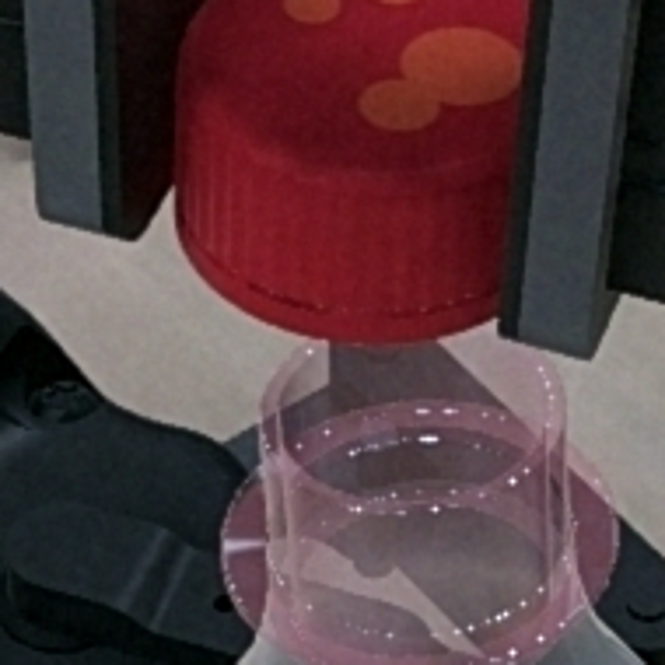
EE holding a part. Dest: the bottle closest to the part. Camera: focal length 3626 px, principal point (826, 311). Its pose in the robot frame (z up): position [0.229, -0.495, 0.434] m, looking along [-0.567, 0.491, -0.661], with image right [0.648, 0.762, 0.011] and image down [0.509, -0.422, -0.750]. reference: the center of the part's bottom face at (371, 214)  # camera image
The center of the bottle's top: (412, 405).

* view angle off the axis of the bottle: 47.4 degrees
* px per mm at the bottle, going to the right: 12.5
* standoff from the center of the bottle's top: 24 mm
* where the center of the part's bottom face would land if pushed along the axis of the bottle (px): (393, 446)
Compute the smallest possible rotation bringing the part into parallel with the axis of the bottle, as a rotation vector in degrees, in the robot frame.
[4, -4, 0]
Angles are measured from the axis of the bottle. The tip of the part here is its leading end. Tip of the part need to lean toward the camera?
Yes
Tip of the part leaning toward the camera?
No
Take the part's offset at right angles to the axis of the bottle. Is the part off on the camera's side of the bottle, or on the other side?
the camera's side
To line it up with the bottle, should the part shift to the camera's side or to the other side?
the other side
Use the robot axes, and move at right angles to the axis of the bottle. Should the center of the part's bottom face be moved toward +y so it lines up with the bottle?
yes
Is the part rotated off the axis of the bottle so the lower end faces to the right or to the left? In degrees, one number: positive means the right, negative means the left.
-5.5
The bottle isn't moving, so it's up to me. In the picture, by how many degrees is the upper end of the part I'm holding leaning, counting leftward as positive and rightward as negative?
-5.5°
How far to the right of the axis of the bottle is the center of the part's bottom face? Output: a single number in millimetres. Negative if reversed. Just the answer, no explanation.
-2
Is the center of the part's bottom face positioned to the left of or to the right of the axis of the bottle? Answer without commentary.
left
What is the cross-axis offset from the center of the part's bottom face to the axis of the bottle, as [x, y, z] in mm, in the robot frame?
[-2.9, 4.0, 0.0]
